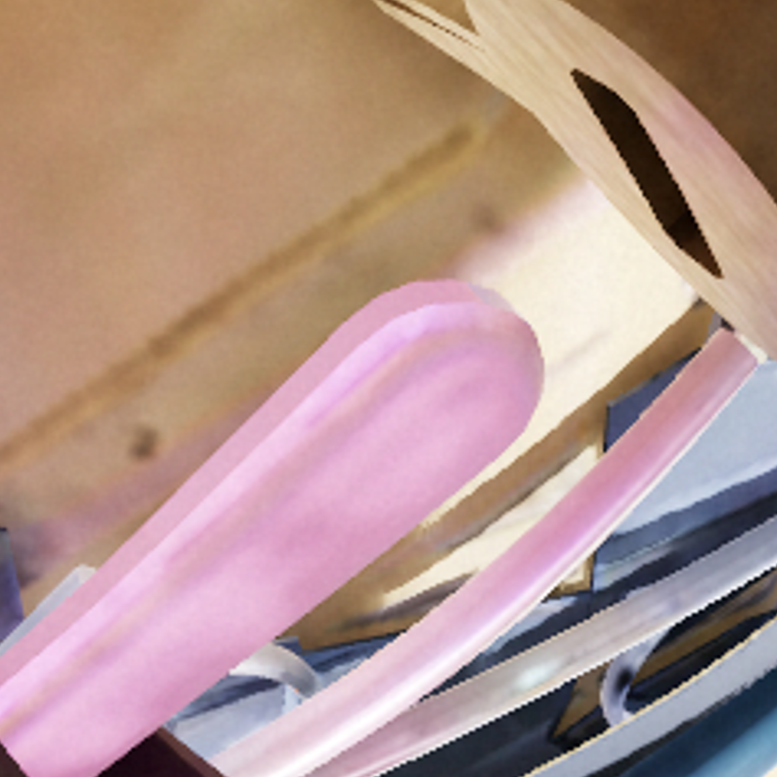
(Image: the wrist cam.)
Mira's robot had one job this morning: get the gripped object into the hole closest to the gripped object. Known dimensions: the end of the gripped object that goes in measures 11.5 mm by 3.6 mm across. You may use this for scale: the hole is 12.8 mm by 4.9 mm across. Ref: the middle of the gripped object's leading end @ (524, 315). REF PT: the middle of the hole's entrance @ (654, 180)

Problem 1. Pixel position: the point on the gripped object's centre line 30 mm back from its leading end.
(79, 701)
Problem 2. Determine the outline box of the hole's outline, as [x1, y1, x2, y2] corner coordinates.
[571, 67, 724, 279]
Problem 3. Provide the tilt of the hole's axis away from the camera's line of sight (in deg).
77 deg
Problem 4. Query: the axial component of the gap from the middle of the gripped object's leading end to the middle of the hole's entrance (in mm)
8.1 mm
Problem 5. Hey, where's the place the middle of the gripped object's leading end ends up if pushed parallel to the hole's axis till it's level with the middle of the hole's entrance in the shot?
(649, 196)
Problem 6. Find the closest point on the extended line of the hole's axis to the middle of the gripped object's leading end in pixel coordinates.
(521, 308)
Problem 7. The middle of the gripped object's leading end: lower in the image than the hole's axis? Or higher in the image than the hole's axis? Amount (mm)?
Lower, 0.3 mm
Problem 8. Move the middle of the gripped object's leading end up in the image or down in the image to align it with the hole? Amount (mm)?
Up, 0.3 mm
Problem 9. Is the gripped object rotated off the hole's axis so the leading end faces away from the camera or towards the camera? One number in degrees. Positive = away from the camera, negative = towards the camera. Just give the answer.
-1
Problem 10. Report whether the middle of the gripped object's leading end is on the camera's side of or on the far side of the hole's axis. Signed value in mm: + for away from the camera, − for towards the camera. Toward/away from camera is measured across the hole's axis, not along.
2.9
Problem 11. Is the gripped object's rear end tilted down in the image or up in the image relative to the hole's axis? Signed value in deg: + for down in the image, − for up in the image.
-1
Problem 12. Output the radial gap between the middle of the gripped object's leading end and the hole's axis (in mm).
2.9 mm
